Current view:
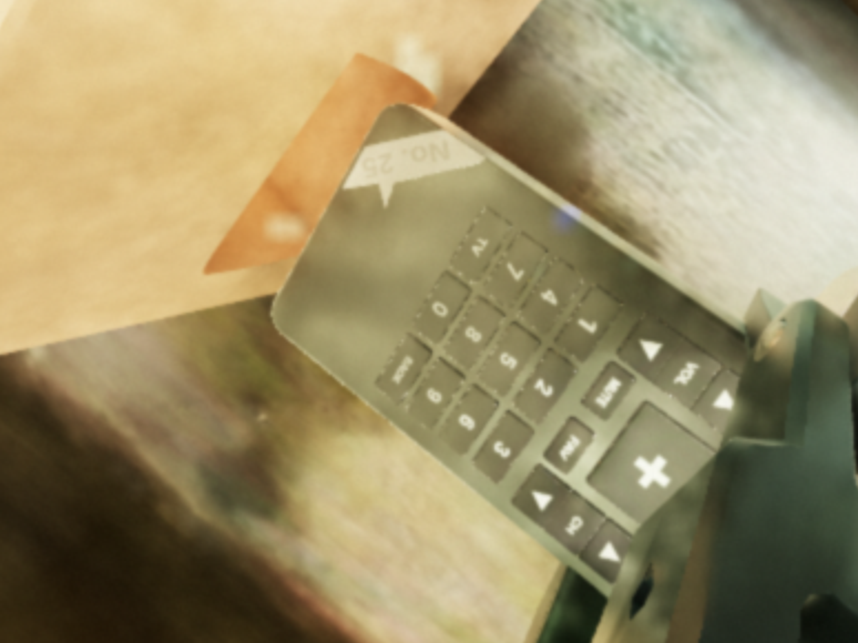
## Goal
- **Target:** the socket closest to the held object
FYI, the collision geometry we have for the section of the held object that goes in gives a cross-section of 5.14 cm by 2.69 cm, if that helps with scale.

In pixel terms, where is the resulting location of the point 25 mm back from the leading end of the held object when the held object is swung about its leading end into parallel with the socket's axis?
[437, 291]
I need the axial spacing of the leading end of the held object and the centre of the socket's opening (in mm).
7.0 mm
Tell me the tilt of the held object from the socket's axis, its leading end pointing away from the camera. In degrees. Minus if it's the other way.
-1
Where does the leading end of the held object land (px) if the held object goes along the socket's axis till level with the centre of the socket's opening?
[343, 182]
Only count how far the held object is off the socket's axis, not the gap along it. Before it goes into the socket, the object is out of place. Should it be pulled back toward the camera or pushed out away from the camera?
Pulled back
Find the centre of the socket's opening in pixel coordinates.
[331, 174]
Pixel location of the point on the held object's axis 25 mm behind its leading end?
[456, 273]
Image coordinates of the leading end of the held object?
[362, 204]
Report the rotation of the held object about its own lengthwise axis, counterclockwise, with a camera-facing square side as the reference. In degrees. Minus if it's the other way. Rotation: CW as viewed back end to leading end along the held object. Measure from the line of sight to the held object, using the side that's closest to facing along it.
24
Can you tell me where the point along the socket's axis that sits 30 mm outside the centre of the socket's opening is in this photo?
[423, 281]
